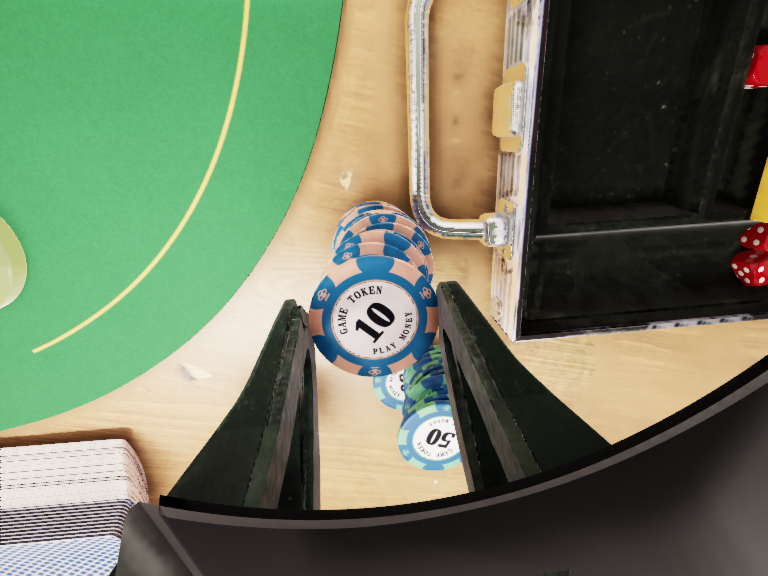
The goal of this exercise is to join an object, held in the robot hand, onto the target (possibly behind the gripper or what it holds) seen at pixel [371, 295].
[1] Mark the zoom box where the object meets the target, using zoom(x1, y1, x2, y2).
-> zoom(250, 180, 500, 430)
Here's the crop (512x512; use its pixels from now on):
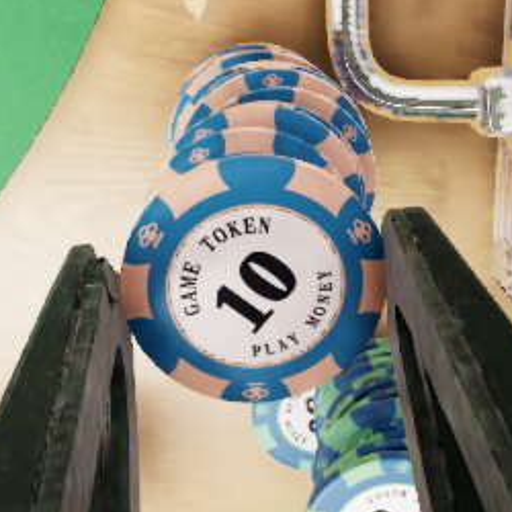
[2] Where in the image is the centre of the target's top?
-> [249, 235]
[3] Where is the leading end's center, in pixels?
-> [255, 279]
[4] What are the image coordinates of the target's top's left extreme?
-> [141, 250]
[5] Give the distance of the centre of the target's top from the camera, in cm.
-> 14.4 cm
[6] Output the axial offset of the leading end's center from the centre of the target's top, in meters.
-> 0.0269 m
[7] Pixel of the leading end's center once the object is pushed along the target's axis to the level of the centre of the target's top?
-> [246, 216]
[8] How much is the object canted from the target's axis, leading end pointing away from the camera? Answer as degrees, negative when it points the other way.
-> 1
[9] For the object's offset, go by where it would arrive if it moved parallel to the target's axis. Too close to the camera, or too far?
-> Too close.
